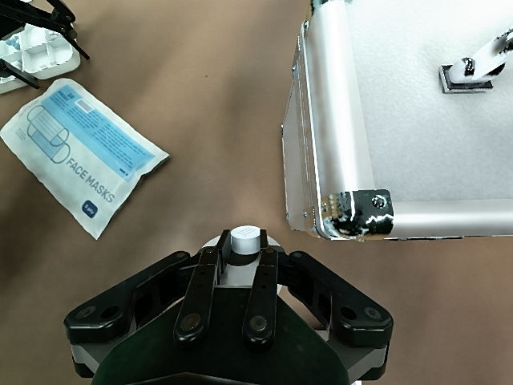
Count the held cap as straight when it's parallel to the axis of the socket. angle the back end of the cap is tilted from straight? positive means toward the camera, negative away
-8°
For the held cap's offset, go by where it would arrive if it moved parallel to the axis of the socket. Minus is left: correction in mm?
-6.5 mm
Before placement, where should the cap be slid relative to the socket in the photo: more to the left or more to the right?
It should be slid more to the left.
